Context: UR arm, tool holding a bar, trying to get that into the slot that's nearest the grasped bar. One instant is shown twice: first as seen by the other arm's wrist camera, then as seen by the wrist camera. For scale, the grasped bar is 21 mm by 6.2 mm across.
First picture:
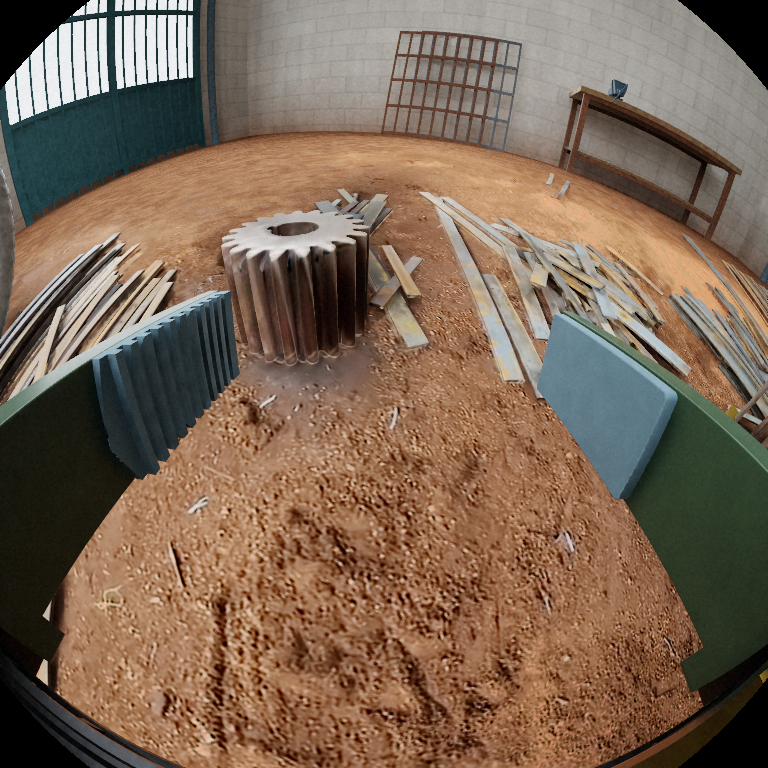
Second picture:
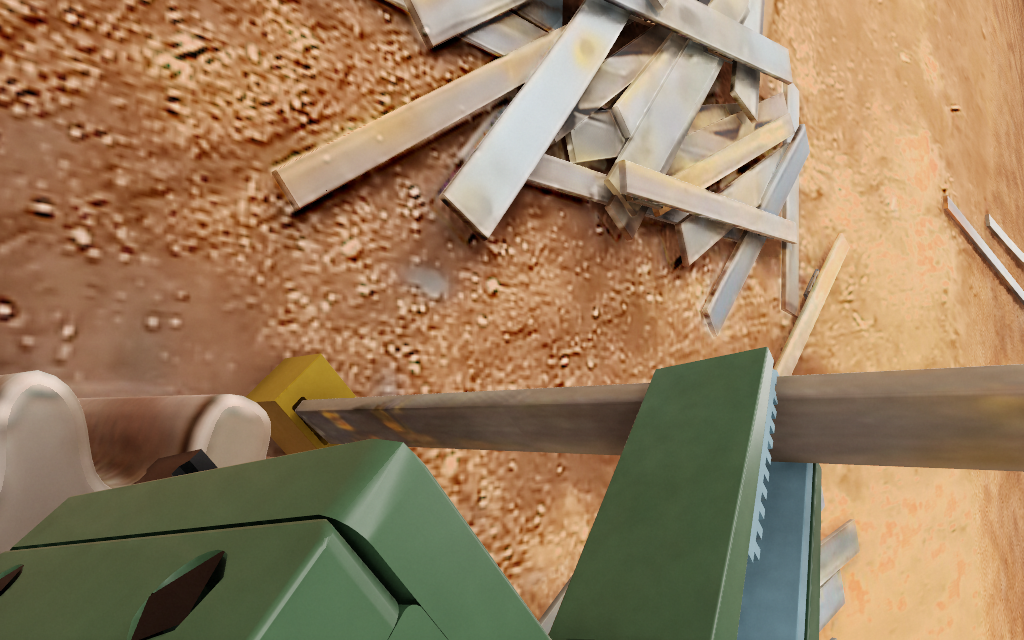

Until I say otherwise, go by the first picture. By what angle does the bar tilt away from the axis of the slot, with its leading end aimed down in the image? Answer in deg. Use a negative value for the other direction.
-1
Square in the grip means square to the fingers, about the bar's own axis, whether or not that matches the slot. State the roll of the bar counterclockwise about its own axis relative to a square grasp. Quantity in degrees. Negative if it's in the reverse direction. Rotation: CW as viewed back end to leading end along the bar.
+9
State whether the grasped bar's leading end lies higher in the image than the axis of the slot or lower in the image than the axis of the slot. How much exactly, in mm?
0.2 mm higher
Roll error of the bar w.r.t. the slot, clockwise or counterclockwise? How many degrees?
6 degrees counterclockwise
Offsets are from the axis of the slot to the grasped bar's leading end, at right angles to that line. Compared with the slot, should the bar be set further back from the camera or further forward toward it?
Further forward
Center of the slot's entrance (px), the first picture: [735, 420]
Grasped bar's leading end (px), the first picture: [735, 419]
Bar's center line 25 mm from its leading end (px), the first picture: [744, 410]
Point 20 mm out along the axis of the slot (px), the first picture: [742, 413]
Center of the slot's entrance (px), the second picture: [314, 421]
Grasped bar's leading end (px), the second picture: [317, 422]
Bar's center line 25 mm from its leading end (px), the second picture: [351, 422]
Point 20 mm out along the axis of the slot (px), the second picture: [341, 420]
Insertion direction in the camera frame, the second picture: [-0.72, 0.11, 0.69]
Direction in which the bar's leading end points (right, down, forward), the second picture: [-0.70, 0.11, 0.70]
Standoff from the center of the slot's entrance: 1.8 mm
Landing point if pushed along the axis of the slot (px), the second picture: [315, 422]
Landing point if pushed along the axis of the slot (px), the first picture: [735, 420]
